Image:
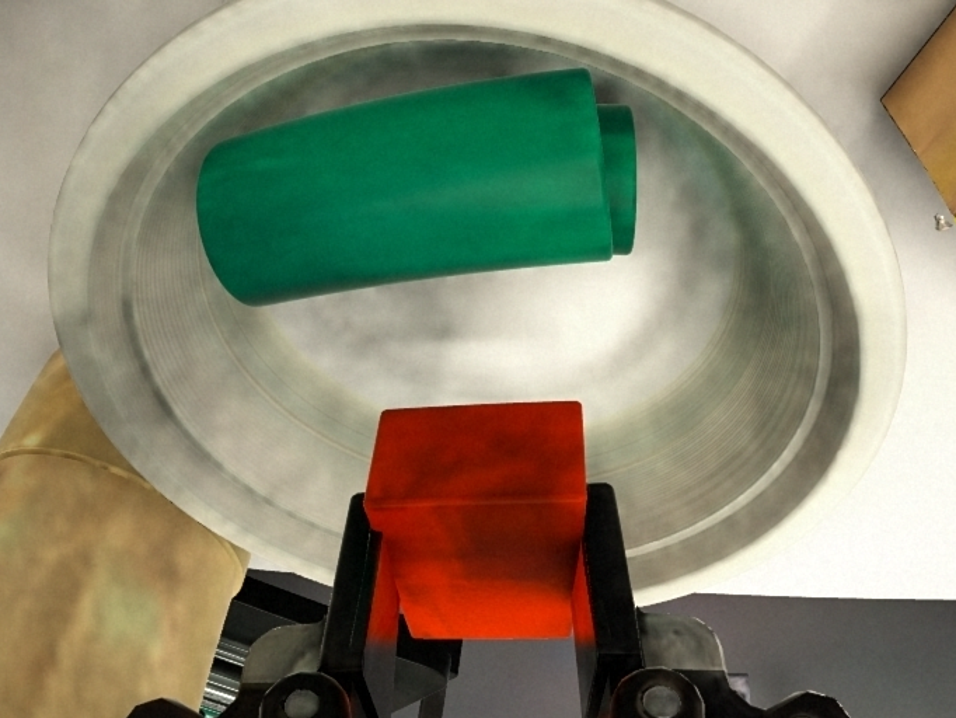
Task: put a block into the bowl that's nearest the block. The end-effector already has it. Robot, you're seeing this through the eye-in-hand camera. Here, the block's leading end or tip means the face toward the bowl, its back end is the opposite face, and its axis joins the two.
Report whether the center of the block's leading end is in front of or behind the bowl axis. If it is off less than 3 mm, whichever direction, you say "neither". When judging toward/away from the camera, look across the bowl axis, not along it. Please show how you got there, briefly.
Leading end at (488, 490), bowl at (453, 425)
Gap along the axis ≈ 3.4 mm
Pushed straight in, it lands at (490, 475)
Its miss has a component of 44.0 px away from the viewer
Scale that way ≈ 3.4 px/mm
Offset = 44.0 / 3.4 = 12.9 mm
=> behind

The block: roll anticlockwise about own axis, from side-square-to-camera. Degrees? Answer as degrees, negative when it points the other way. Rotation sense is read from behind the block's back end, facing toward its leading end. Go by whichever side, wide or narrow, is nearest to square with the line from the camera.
5

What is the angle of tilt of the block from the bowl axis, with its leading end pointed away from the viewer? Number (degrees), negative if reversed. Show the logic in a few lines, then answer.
Leading end at (488, 490)
20 mm back along its center line: (483, 583)
If it were straight, that would be at (476, 583)
The difference has a component of 0.9 px toward the viewer
At about 2.71 px/mm, that's 0.9 / 2.71 = 0.3 mm
Its back end leans asin(0.3 / 20) = 1° that way, so its leading end points away from the viewer
=> 1

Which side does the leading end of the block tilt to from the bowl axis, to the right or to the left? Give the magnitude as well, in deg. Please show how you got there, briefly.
Leading end at (488, 490)
20 mm back along its center line: (483, 583)
If it were straight, that would be at (476, 583)
The difference has a component of 7.1 px to the right
At about 5.77 px/mm, that's 7.1 / 5.77 = 1.2 mm
Its back end leans asin(1.2 / 20) = 3° that way, so its leading end points to the left
=> left, 3°
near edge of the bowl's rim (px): (501, 26)
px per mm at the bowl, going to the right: 5.7
